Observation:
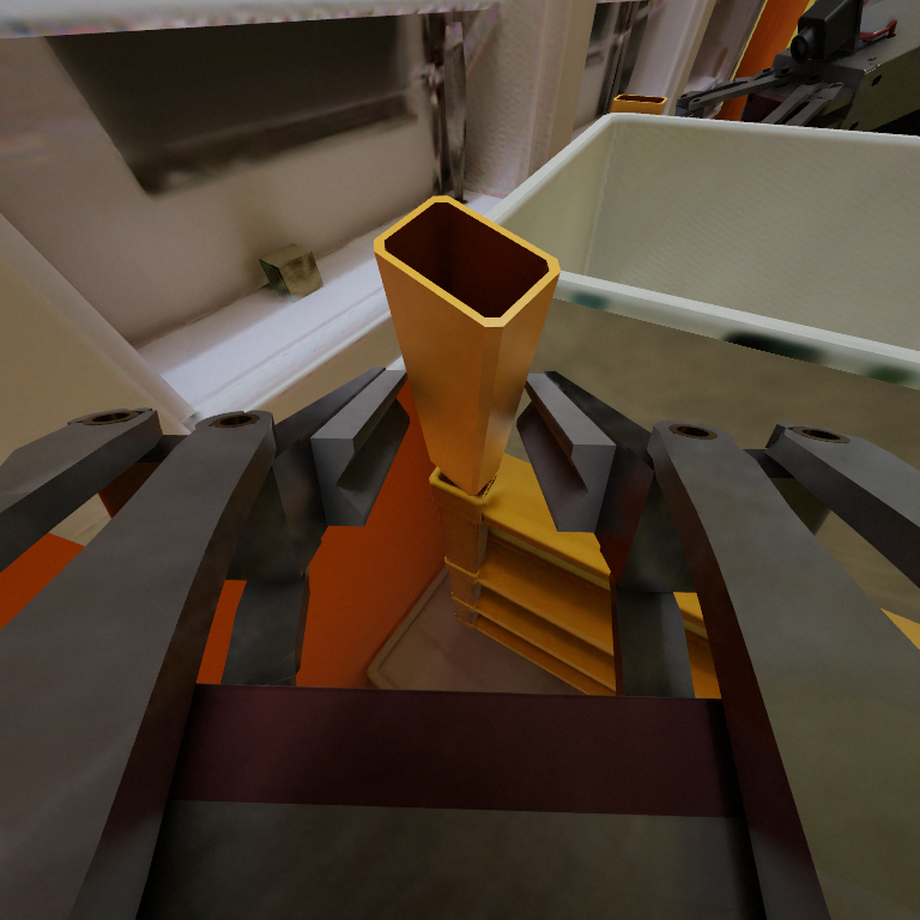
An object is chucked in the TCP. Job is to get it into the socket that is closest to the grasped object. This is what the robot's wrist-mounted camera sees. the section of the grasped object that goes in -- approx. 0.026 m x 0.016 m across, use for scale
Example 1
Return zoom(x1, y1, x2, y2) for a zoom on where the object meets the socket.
zoom(370, 290, 580, 500)
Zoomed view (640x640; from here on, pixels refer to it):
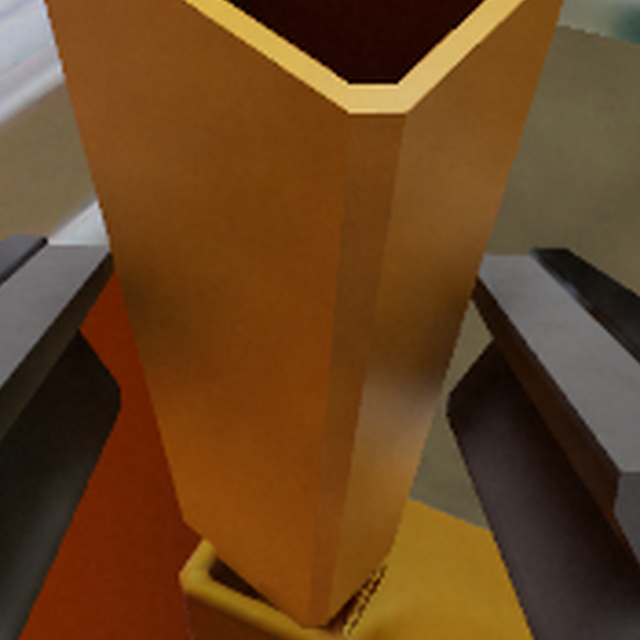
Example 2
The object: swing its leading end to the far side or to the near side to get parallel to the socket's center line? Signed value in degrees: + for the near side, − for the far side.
14.2
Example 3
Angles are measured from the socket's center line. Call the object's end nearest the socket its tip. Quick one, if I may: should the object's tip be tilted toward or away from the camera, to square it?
Toward
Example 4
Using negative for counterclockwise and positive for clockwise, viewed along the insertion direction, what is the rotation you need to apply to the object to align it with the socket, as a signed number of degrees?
-13.2°
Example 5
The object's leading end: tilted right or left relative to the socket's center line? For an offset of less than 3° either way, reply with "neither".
neither
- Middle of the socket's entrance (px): [283, 571]
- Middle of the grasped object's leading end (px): [285, 562]
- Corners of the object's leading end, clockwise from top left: [263, 492], [363, 574], [309, 634], [209, 549]
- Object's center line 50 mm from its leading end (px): [286, 459]
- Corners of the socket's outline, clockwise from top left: [245, 513], [364, 565], [325, 633], [202, 576]
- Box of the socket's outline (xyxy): [202, 513, 364, 633]
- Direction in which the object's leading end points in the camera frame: [0.01, 0.35, 0.94]
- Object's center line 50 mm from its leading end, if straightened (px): [283, 390]
